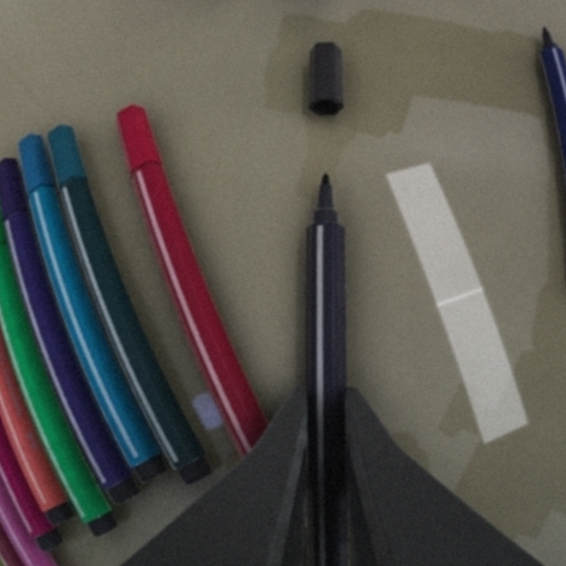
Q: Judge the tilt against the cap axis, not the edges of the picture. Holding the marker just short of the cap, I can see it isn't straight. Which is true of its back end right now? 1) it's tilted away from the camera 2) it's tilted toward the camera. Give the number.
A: 2
